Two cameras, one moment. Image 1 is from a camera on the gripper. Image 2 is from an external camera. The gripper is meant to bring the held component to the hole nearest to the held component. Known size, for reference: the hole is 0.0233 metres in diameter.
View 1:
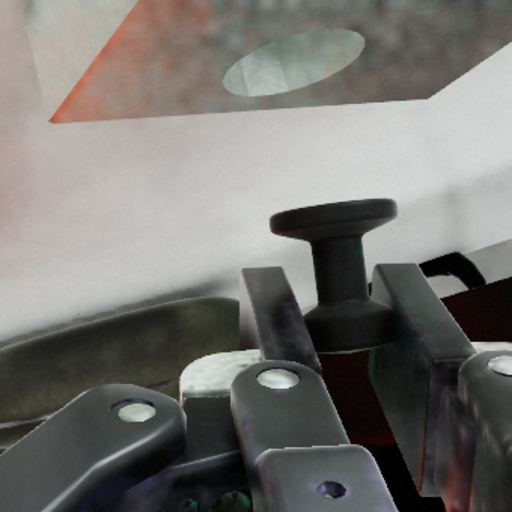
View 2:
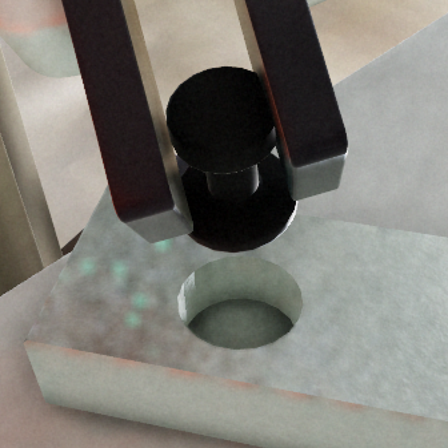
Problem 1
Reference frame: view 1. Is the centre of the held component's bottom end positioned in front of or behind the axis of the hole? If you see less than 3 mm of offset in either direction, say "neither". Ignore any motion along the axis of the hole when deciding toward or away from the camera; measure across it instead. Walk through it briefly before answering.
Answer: View 1: leading end at [331, 206], hole at [293, 64]
View 2: leading end at [236, 204], hole at [240, 300]
Let g be the gap along the axis, d the offset away from view 1's camera, and s the offset to the right in view 1
s ≈ -0.4 mm
In view 1 it looks 22.7 mm out along the axis: 0.94 g + 0.35 d = 22.7
In view 2 it looks 15.7 mm out along the axis: 0.66 g - 0.69 d + 0.29 s = 15.7
Solving: g = 24.1 mm, d = 0.1 mm
Answer: neither
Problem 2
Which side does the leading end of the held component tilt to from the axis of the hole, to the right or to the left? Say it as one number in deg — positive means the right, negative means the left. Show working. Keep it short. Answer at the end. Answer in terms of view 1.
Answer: Leading end at [331, 206]
20 mm back along its center line: [348, 333]
If it were straight, that would be at [367, 329]
The difference has a component of 19.7 px to the left
At about 6.56 px/mm, that's 19.7 / 6.56 = 3.0 mm
Its back end leans asin(3.0 / 20) = 9° that way, so its leading end points to the right
Answer: 9
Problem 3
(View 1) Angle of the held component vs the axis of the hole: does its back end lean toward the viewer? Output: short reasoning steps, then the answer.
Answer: If it were straight, the held component would be seen about 77° from end-on
It's seen about 86° from end-on
Its back end leans 86 - 77 = 9° away from the viewer, so its leading end points toward the viewer
Answer: No
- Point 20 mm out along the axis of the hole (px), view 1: [327, 180]
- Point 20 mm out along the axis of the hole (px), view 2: [238, 221]
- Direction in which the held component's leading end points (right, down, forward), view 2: [0.09, 0.45, 0.89]
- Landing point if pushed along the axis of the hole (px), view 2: [238, 302]
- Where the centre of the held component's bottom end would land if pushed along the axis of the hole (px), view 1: [291, 65]
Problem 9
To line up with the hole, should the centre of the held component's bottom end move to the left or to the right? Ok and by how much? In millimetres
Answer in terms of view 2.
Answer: 0.3 mm right
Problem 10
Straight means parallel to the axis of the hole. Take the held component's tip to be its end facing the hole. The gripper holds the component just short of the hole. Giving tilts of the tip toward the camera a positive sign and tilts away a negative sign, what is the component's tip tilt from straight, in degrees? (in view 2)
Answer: -11°
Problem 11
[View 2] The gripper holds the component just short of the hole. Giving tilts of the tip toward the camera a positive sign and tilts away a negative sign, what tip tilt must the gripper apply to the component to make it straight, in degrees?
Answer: +11°
